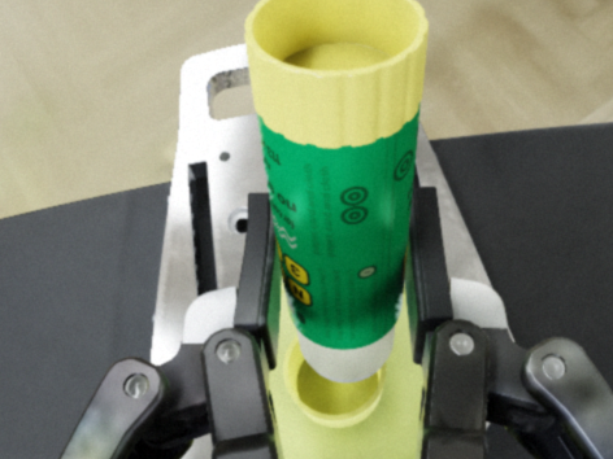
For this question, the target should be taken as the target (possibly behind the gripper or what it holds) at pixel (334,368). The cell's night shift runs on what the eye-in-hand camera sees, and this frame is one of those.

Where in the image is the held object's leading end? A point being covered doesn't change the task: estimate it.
(346, 345)
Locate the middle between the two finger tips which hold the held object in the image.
(342, 215)
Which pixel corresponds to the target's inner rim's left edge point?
(288, 368)
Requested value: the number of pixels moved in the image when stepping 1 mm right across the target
3.4
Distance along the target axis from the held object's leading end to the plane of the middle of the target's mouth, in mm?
Unclear from nearly end-on: probably 0 to 14 mm. A look from the side would settle it.
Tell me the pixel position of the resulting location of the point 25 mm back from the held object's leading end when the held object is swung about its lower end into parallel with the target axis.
(344, 325)
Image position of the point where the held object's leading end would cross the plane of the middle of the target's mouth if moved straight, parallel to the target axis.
(347, 349)
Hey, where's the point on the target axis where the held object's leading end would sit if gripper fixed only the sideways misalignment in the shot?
(333, 365)
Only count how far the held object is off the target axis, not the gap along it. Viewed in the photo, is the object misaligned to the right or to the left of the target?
Right
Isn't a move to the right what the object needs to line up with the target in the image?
No
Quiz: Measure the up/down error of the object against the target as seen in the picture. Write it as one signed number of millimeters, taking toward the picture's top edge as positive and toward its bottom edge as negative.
+5.8 mm
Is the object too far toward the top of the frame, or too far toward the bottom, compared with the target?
Too far toward the top
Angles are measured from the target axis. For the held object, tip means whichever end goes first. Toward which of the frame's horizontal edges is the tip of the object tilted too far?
Toward the bottom edge
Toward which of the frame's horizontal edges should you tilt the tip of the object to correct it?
Toward the top edge
